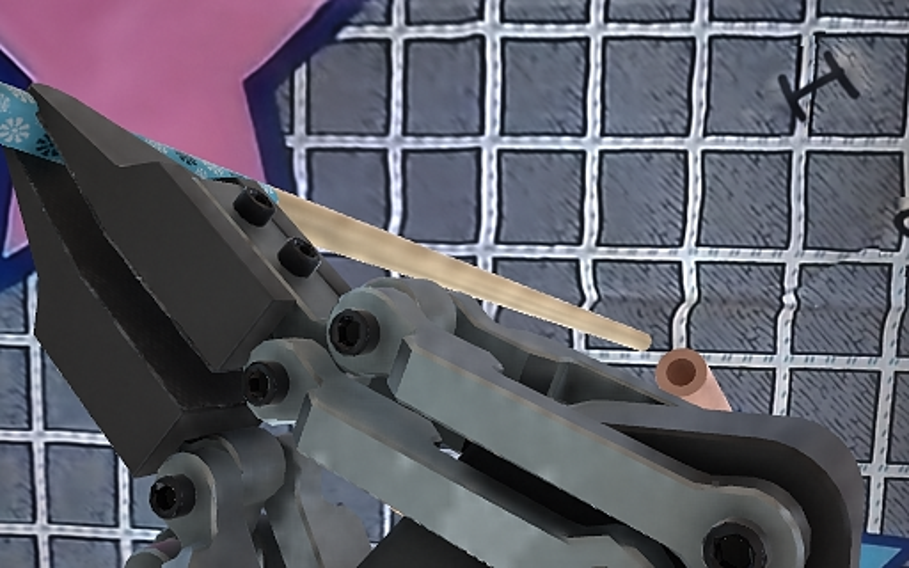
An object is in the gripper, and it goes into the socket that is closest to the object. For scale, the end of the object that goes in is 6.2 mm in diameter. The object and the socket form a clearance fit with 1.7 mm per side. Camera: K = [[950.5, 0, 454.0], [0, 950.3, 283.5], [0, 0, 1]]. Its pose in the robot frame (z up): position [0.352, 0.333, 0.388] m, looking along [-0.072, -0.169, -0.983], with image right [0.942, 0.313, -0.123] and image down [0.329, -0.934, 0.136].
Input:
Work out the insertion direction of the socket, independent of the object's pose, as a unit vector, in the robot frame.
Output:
[0.46, -0.40, -0.79]

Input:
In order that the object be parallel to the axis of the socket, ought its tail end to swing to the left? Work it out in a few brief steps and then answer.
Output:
Leading end at (644, 342)
50 mm back along its center line: (562, 313)
If it were straight, that would be at (599, 274)
The difference has a component of 42.1 px to the left
At about 3.59 px/mm, that's 42.1 / 3.59 = 11.7 mm
Its tail end leans asin(11.7 / 50) = 14° that way, so its leading end points to the right
Final answer: No

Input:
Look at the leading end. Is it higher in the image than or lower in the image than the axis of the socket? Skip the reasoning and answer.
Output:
Higher

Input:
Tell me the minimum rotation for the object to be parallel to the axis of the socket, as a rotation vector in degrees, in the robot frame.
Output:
[-12, 5, -10]

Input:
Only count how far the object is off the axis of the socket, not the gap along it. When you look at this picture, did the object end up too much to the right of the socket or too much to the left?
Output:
left

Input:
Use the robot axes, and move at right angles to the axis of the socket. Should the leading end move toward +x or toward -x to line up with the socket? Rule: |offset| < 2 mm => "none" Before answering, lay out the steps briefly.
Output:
Move to the right ≈ 7.1 mm, along [0.83, 0.52, 0.22]
Move toward the bottom of the picture ≈ 4.4 mm, along [0.33, -0.75, 0.57]
x: 7.1 × 0.83 + 4.4 × 0.33 = 7.3 mm
Final answer: +x

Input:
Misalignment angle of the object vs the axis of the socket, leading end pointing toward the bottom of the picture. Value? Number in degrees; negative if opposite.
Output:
-10

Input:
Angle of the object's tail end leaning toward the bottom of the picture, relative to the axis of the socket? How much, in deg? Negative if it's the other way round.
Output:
10
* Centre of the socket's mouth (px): (681, 372)
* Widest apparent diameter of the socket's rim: 30 px
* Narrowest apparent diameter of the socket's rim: 27 px
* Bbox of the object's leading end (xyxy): [636, 333, 652, 351]
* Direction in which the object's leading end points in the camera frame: [0.60, 0.21, 0.77]
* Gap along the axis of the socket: 18.6 mm
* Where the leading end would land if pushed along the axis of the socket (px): (658, 363)
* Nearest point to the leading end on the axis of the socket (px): (668, 351)
